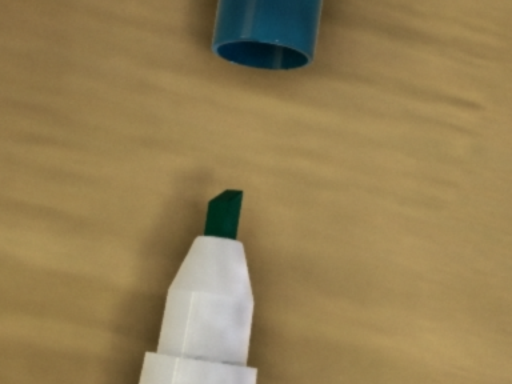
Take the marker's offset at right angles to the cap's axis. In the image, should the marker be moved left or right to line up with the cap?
Right

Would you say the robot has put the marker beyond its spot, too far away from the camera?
No

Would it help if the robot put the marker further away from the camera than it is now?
Yes

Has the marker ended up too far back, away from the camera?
No
